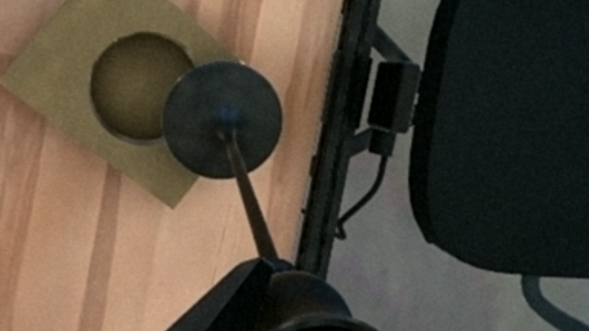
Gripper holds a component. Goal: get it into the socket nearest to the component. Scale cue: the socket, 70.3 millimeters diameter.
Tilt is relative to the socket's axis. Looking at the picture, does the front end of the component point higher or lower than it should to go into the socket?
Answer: higher
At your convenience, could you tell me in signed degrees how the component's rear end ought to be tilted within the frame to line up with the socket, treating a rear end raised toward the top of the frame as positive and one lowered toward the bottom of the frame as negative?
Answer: +6.6°
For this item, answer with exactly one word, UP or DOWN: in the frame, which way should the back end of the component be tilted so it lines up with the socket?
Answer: UP
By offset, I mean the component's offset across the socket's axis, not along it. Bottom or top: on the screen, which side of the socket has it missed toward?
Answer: bottom
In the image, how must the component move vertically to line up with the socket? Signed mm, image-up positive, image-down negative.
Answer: +17 mm
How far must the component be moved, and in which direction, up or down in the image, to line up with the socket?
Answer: 17 mm up
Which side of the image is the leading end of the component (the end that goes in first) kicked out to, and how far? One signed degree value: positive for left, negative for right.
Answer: -6.0°
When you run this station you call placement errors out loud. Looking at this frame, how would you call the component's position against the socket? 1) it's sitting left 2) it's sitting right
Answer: 2
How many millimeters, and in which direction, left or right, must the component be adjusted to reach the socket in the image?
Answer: 40 mm, left
